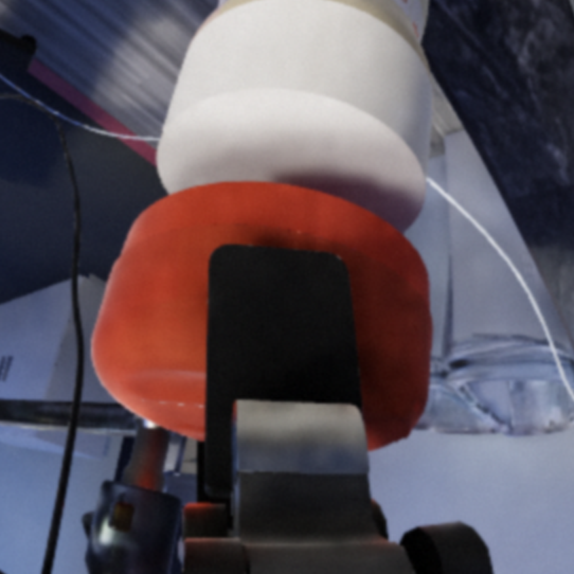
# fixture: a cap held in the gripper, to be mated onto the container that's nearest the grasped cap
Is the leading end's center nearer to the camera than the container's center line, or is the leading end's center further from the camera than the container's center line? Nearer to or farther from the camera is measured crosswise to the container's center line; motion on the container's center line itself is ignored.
Further
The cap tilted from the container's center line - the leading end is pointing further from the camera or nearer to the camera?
Further
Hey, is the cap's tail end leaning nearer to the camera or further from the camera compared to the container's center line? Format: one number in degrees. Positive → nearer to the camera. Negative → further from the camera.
4
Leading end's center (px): [275, 282]
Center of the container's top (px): [288, 189]
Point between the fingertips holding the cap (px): [249, 319]
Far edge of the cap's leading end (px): [263, 342]
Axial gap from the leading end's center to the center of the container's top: 20.5 mm
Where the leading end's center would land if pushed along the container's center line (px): [287, 211]
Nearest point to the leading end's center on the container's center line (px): [274, 263]
